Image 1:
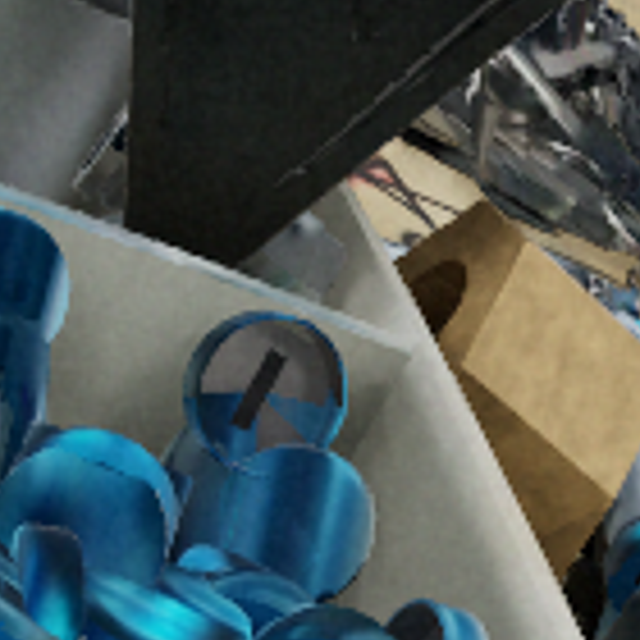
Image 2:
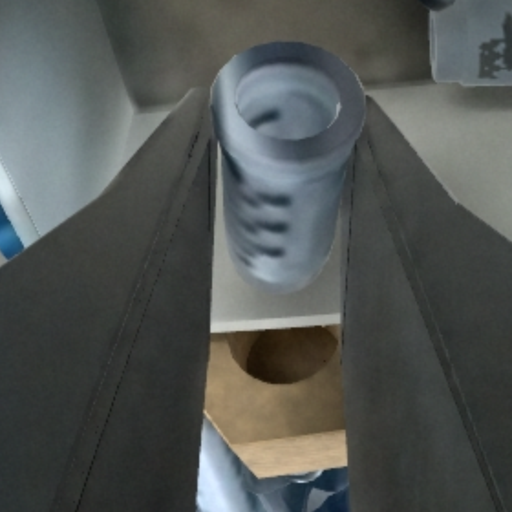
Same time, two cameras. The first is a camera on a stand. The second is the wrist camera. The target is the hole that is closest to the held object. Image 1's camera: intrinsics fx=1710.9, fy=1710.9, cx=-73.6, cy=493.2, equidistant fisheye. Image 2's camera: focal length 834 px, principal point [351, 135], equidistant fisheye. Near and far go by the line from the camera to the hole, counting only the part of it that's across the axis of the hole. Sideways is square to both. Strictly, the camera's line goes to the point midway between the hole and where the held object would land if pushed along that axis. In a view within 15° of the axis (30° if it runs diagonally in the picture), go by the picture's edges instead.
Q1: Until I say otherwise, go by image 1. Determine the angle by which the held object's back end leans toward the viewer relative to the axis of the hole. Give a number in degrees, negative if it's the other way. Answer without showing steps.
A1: -9
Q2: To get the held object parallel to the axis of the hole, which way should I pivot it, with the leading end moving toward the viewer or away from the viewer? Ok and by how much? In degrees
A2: 9° away
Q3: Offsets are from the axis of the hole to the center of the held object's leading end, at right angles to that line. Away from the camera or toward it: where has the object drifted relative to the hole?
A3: Away from it
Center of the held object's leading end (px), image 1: [317, 287]
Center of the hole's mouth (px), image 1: [421, 311]
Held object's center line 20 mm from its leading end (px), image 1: [179, 186]
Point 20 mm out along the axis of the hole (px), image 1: [297, 208]
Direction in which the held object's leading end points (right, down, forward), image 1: [0.82, 0.55, 0.11]
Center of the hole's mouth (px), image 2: [283, 328]
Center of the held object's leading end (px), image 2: [278, 253]
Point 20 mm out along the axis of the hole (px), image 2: [264, 269]
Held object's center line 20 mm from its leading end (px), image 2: [284, 158]
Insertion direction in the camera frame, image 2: [0.03, 0.53, 0.85]
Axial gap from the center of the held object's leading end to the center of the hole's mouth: 11.3 mm
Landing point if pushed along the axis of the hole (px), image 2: [287, 287]
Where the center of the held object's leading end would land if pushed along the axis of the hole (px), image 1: [386, 343]
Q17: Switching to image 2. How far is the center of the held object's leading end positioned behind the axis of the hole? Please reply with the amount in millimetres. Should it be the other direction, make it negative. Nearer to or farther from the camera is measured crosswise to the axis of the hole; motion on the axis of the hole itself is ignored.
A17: +5.5
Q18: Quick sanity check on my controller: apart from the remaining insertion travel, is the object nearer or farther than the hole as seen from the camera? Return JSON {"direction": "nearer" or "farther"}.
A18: {"direction": "farther"}
